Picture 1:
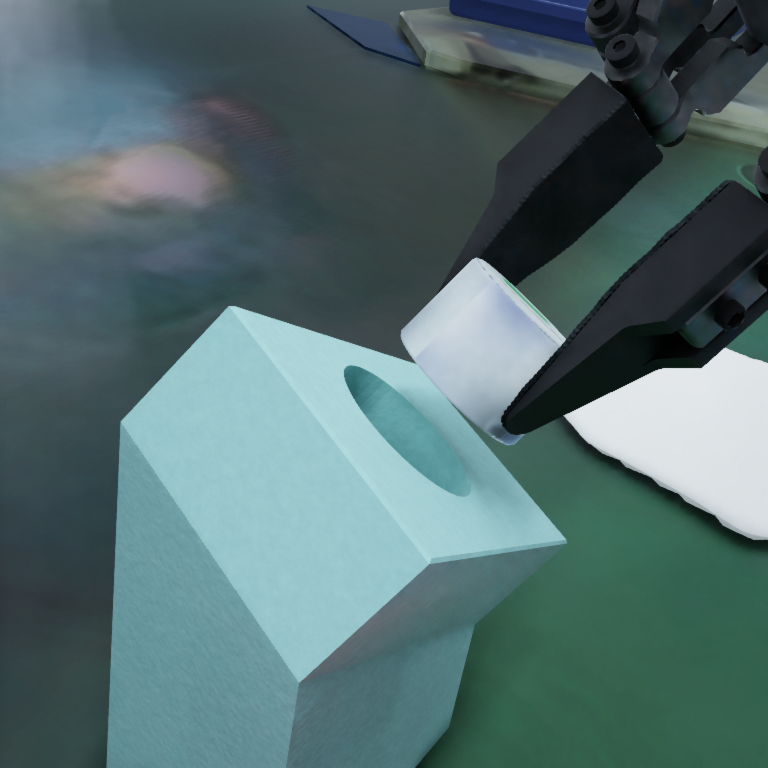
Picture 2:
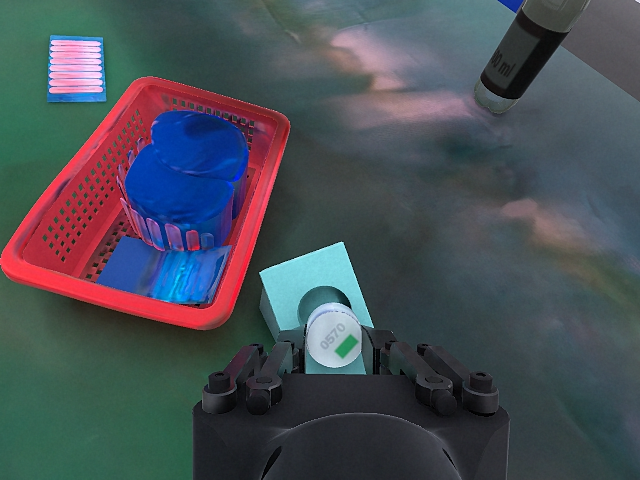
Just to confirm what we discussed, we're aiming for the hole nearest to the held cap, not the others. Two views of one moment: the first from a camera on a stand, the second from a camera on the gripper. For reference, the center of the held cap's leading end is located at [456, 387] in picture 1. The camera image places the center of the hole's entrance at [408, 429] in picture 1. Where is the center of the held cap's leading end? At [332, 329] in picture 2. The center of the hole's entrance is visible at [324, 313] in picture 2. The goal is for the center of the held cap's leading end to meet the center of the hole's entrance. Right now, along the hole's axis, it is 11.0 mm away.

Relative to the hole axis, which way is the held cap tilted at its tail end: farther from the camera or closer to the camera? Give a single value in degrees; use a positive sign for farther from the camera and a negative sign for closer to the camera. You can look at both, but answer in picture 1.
1

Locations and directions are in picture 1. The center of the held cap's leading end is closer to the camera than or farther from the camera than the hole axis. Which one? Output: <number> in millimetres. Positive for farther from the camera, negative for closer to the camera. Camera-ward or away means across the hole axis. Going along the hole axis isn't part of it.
9

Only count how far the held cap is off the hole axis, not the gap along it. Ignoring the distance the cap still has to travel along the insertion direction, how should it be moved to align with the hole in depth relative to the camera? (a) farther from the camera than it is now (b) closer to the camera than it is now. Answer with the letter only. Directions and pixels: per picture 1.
b

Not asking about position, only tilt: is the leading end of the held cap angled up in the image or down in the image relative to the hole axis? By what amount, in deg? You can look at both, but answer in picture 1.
0°

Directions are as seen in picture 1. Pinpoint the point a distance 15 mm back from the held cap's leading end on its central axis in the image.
[510, 335]

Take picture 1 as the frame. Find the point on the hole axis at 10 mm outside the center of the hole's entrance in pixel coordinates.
[444, 394]

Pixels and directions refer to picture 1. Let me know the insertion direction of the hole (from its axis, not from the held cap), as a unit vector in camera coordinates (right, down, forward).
[-0.69, 0.68, 0.24]

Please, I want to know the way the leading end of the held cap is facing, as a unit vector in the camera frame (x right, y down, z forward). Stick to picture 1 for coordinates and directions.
[-0.69, 0.69, 0.22]

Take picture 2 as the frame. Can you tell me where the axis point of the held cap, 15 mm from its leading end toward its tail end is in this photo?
[333, 335]

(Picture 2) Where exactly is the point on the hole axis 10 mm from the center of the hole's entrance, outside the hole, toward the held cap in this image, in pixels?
[324, 316]

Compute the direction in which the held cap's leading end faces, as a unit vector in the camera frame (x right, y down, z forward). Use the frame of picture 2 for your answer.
[0.00, -0.02, 1.00]

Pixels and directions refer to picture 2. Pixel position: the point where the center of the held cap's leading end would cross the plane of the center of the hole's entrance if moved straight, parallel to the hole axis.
[332, 324]

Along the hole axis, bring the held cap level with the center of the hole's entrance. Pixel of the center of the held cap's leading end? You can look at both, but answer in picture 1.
[418, 424]

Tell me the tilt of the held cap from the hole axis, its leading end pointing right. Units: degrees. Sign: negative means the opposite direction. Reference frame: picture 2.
-1
